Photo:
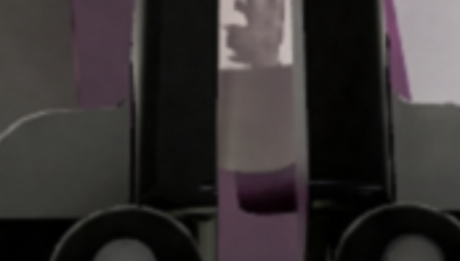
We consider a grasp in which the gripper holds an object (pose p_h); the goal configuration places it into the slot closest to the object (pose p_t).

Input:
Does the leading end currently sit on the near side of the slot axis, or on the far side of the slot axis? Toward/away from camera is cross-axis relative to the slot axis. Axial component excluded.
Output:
Far side
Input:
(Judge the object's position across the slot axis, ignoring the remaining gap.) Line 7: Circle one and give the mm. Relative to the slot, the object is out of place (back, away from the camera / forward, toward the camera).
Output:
Back, away from the camera, 1.4 mm
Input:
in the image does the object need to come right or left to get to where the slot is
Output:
right
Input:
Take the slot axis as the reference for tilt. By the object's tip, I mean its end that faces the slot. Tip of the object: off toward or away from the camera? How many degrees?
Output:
Toward, 6°
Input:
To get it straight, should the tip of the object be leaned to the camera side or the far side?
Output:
Lean it 6° to the far side.
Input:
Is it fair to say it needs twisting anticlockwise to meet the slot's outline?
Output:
Yes
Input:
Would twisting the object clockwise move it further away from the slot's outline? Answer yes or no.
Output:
Yes
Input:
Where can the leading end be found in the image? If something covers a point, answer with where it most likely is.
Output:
(249, 164)
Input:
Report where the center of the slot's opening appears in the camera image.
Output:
(297, 187)
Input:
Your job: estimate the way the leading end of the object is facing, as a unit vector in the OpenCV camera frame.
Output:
[-0.05, 0.58, 0.81]
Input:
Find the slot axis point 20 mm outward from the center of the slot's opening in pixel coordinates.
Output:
(306, 139)
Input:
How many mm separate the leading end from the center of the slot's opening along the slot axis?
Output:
2.4 mm
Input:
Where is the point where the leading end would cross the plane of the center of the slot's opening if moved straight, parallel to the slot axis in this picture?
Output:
(249, 170)
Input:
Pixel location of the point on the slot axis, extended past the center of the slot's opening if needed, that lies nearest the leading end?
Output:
(298, 182)
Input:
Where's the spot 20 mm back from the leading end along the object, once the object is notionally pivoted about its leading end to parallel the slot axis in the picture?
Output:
(253, 114)
